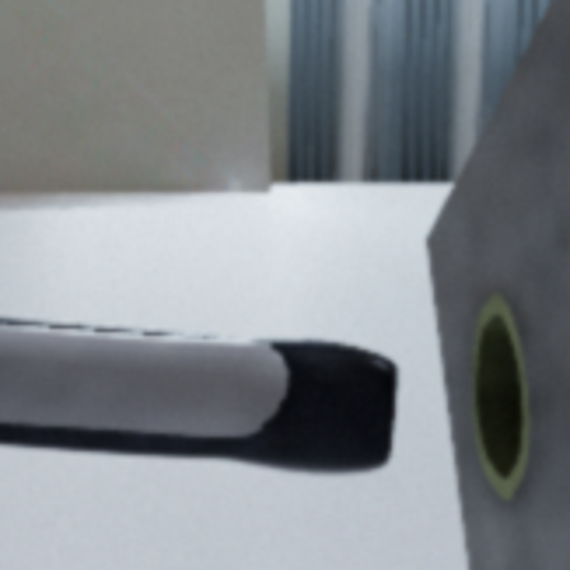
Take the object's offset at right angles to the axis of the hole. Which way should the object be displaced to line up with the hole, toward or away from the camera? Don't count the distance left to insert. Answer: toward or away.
toward
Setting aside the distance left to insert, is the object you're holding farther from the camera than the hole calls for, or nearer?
Farther
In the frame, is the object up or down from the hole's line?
It's down from the line in the frame.
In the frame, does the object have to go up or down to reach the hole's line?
It has to go up in the frame.
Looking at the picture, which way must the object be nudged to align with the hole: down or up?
Up
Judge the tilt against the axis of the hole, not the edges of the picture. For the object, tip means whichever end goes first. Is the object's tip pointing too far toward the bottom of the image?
Yes
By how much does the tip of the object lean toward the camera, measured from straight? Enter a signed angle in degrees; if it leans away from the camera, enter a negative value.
10°
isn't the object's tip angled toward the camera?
yes
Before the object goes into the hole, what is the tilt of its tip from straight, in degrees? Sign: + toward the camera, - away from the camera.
+10°
